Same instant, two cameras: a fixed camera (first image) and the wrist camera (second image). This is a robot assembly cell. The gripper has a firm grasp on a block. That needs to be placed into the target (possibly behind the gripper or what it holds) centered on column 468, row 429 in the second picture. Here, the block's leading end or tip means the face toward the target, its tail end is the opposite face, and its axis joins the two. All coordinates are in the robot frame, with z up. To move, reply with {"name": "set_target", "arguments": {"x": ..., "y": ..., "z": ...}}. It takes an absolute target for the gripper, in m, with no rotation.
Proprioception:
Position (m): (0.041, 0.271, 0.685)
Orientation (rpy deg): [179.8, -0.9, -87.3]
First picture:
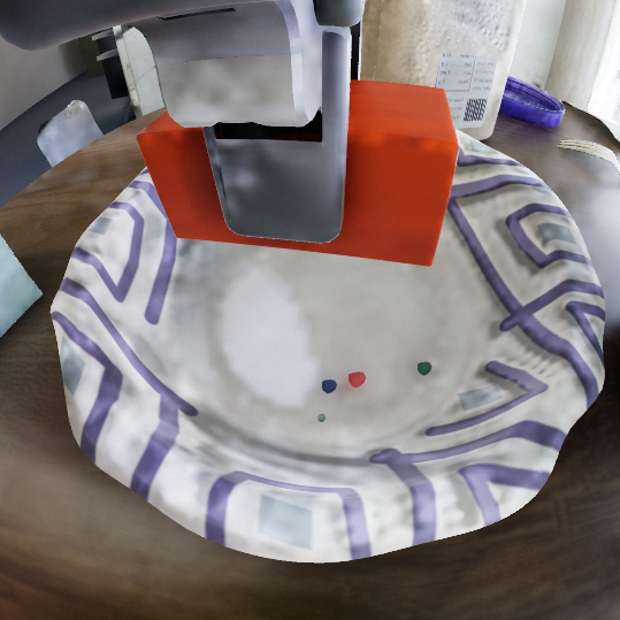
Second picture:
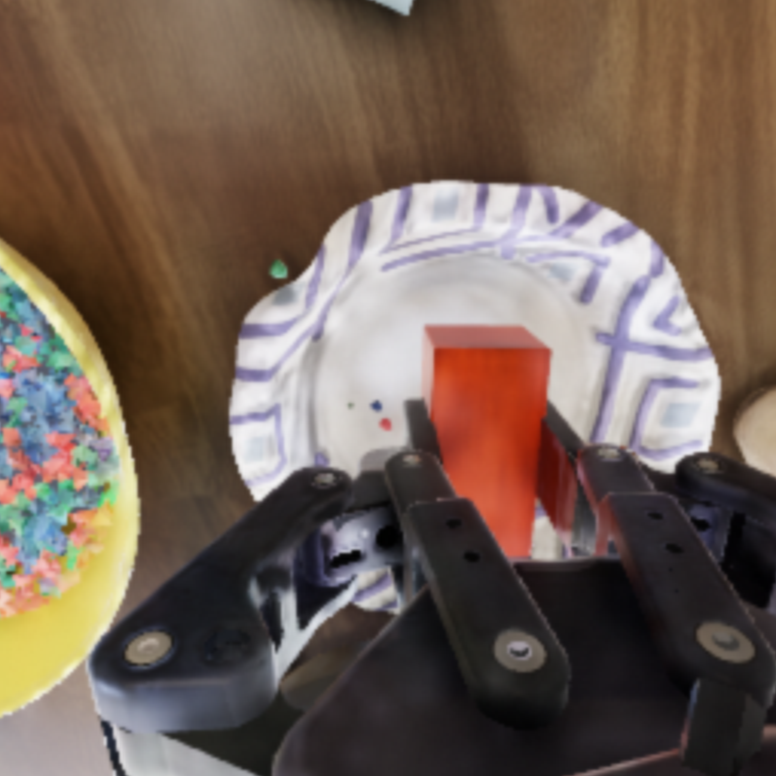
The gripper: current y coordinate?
0.271 m
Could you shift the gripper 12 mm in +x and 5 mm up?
{"name": "set_target", "arguments": {"x": 0.053, "y": 0.271, "z": 0.690}}
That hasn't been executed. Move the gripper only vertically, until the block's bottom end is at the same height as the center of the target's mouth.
{"name": "set_target", "arguments": {"x": 0.041, "y": 0.271, "z": 0.680}}
